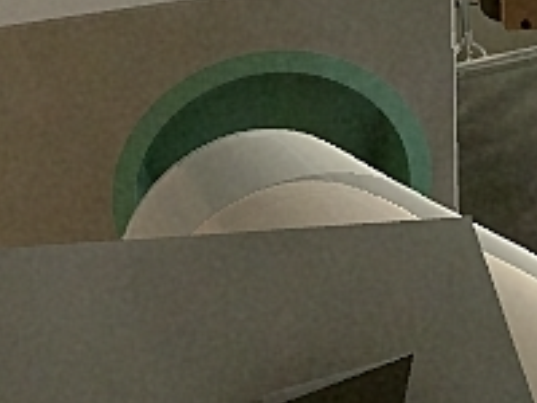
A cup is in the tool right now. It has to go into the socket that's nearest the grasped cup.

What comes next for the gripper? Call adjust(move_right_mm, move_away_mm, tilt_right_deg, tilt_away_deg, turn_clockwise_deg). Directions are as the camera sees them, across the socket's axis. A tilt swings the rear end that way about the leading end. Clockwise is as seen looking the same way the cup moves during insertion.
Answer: adjust(8.0, 3.0, -13, 5, 0)
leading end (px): (250,252)
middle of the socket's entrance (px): (274,196)
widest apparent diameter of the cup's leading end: 274 px
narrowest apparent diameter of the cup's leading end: 223 px
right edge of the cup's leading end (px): (370,209)
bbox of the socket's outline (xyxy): [135, 72, 409, 306]
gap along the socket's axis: 21.5 mm
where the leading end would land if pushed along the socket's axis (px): (241,193)
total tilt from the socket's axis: 14.1°
